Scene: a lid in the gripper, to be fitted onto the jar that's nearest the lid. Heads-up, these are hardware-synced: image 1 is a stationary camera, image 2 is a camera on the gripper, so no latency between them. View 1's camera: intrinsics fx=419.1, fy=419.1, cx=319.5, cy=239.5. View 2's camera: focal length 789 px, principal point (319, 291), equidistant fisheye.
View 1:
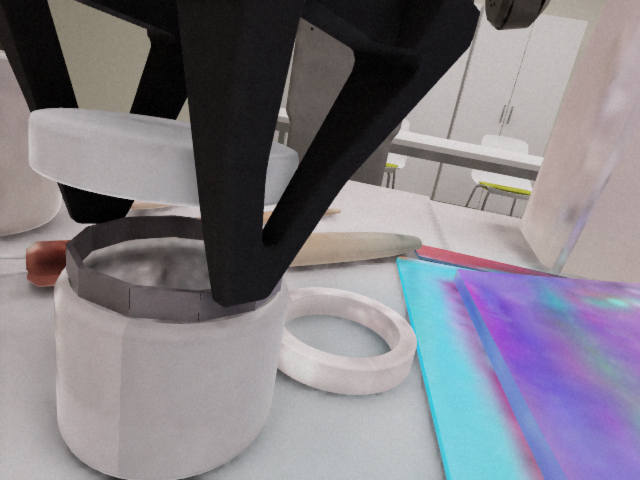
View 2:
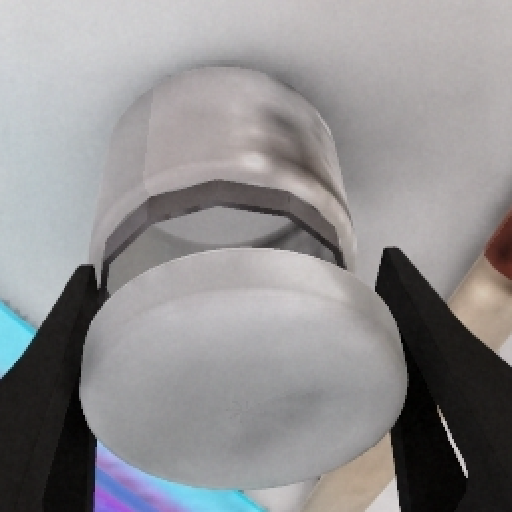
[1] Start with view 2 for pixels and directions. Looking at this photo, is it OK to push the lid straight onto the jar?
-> Not yet. Move the lid 3.0 mm left and 2.4 mm to the far side. Then guide it straight on.
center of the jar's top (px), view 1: (184, 246)
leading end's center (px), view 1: (174, 173)
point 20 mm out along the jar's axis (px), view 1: (190, 172)
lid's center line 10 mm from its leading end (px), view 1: (178, 133)
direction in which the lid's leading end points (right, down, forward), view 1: [-0.18, 0.94, 0.29]
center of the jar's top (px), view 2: (224, 304)
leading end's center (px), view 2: (242, 365)
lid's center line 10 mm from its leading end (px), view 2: (245, 407)
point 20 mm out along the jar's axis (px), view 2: (227, 377)
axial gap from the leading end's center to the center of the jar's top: 19.1 mm
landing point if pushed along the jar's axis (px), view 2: (238, 295)
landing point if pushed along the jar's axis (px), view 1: (170, 243)
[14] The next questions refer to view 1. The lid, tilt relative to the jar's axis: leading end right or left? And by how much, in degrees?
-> 0.8 deg left
